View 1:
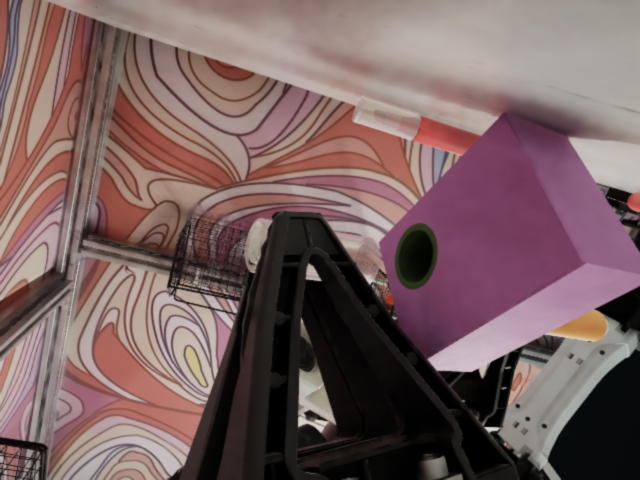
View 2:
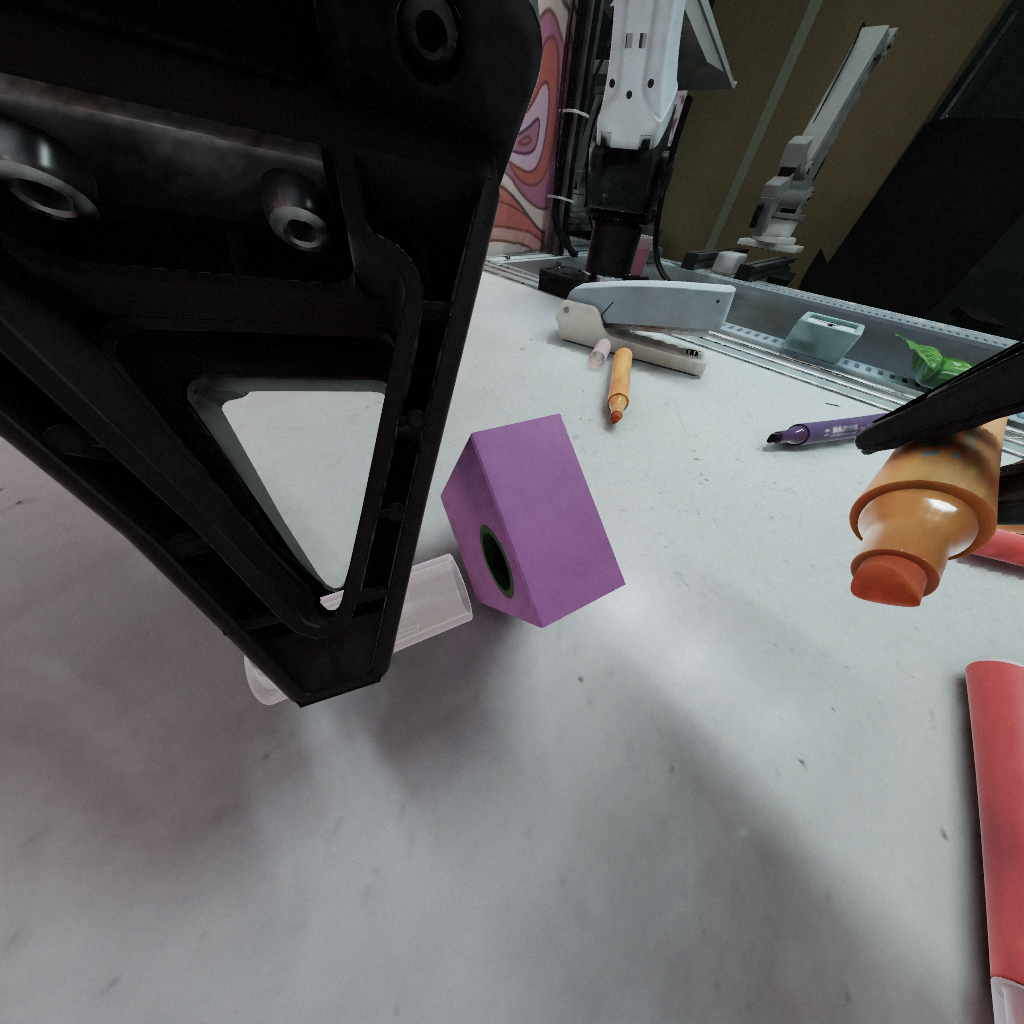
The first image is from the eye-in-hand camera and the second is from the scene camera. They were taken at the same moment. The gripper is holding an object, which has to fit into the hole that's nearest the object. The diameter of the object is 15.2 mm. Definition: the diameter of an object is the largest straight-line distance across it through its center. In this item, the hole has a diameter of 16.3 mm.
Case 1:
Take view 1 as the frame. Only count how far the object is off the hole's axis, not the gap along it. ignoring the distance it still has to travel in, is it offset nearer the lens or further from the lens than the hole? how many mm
further from the lens, 7.8 mm
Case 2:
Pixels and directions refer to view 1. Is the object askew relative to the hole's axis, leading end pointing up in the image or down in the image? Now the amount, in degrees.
up, 1 degree
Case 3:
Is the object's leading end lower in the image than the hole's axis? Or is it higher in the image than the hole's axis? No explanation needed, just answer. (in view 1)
lower
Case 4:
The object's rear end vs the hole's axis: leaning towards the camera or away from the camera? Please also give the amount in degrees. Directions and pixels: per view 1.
towards, 2 degrees
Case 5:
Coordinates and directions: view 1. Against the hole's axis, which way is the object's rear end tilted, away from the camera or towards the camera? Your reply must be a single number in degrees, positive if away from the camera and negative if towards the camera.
-2
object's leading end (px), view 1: (366,261)
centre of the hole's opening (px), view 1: (414,256)
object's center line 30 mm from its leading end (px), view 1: (276,248)
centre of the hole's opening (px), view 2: (495,561)
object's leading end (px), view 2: (460,586)
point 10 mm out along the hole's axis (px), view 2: (459,576)
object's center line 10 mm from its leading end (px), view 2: (414,603)
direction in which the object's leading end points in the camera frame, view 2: [0.89, -0.28, 0.35]
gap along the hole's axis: 12.0 mm
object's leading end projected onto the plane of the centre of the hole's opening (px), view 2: (507,566)
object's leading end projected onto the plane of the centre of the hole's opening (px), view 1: (397,267)
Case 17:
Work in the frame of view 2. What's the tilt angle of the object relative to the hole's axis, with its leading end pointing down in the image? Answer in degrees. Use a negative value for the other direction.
1
